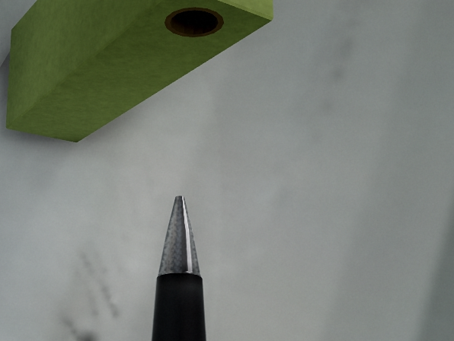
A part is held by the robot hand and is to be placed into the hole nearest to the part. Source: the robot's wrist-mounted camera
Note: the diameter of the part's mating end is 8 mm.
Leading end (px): [179, 197]
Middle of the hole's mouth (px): [194, 22]
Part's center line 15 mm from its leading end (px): [179, 279]
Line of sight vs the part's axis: 68 degrees
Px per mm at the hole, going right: 5.4
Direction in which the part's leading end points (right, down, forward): [0.01, -0.94, 0.34]
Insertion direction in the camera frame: [0.00, -0.98, 0.22]
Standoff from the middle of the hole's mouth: 3.3 cm
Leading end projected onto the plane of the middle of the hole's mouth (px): [179, 29]
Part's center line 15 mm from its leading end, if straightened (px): [180, 281]

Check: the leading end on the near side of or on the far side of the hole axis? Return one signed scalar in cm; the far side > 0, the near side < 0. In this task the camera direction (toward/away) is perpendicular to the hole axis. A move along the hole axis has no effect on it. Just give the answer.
0.3

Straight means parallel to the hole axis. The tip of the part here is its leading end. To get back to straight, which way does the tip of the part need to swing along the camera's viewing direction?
Toward the camera
